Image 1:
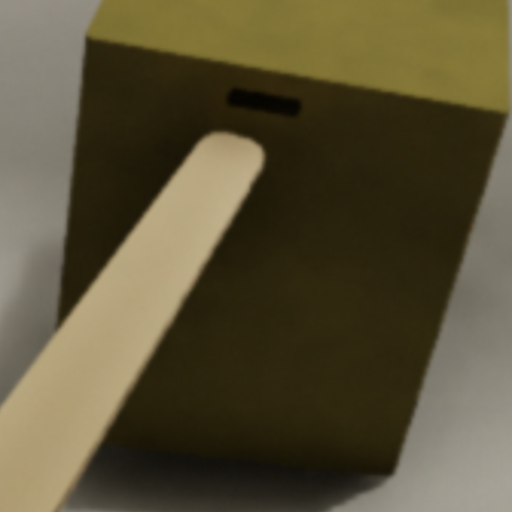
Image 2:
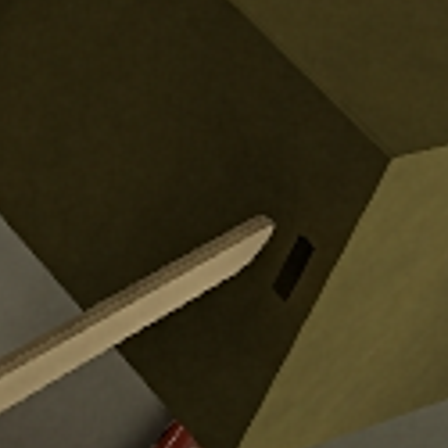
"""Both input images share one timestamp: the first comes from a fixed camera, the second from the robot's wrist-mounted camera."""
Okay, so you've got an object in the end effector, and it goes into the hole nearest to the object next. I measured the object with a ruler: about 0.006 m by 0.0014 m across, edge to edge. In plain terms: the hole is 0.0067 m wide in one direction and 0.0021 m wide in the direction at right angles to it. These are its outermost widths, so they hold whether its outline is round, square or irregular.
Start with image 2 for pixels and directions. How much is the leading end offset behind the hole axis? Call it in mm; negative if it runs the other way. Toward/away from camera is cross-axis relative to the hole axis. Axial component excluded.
1

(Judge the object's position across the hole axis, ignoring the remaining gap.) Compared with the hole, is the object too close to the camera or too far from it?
Too far

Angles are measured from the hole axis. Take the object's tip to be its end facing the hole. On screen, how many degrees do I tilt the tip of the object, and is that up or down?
7°, down

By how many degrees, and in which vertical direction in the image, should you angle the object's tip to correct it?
7° down

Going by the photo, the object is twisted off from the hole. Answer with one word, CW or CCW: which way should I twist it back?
CCW

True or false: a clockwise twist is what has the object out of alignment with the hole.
True

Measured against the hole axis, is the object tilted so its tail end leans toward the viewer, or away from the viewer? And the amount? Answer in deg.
Toward, 16°

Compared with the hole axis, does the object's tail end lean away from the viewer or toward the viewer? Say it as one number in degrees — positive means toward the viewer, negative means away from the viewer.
16
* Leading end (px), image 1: (239, 143)
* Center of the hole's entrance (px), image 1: (263, 102)
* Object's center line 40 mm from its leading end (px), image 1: (55, 419)
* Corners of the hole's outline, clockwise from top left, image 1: (227, 86), (302, 100), (299, 117), (224, 104)
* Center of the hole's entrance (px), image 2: (293, 268)
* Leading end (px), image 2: (260, 236)
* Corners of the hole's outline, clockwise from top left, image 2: (300, 232), (315, 247), (285, 304), (271, 288)
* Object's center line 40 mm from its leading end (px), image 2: (40, 362)
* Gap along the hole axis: 2 mm
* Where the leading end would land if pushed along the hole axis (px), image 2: (276, 232)
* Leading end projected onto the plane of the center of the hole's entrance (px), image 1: (243, 127)
